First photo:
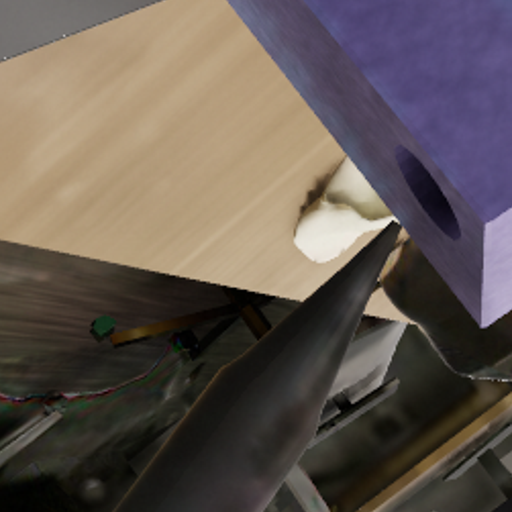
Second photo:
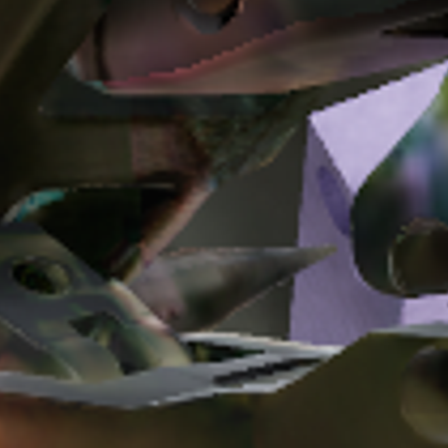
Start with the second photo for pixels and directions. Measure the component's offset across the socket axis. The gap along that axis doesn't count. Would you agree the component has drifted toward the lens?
Yes

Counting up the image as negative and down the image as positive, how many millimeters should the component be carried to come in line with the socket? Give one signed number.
-6 mm

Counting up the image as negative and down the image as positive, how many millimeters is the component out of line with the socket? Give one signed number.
+6 mm

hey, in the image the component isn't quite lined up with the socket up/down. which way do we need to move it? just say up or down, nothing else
up

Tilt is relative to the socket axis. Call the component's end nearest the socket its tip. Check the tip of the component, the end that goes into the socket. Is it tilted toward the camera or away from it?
Away from it

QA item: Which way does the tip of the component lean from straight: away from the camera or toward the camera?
The tip leans 19.7° away from the camera.

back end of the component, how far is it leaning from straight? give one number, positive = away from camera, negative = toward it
-19.7°

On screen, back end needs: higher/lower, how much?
Lower, 4.6°
